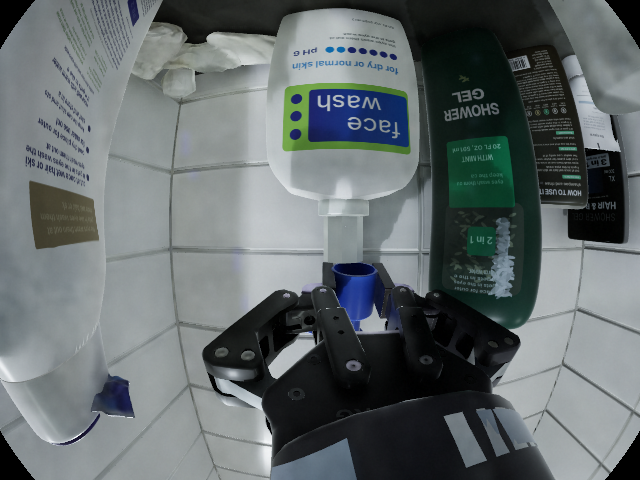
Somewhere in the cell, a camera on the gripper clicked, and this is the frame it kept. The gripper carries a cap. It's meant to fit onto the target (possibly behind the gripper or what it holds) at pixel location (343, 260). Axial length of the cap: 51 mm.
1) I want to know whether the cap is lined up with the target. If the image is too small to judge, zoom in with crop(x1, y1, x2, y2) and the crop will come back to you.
crop(310, 240, 420, 350)
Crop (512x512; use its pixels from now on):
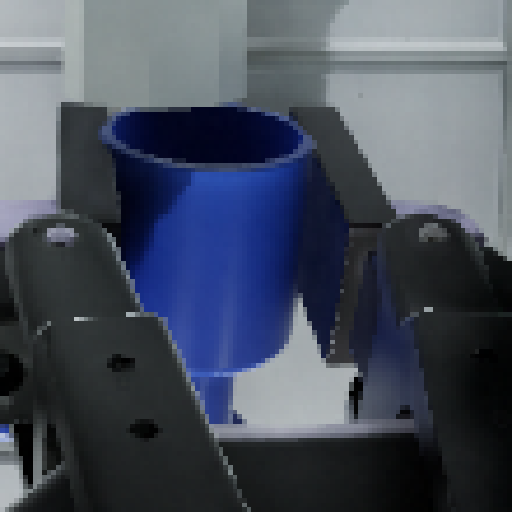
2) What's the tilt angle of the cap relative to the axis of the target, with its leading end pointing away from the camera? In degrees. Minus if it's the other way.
-9
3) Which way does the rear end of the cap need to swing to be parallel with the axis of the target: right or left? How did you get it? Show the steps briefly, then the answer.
Leading end at (207, 131)
30 mm back along its center line: (192, 324)
If it were straight, that would be at (201, 338)
The difference has a component of 9.1 px left
At about 6.91 px/mm, that's 9.1 / 6.91 = 1.3 mm
Its rear end leans asin(1.3 / 30) = 2° that way, so its leading end points right
Answer: Right
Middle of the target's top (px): (153, 96)
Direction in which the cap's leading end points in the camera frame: [0.03, -0.98, -0.21]
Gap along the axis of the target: 4.8 mm
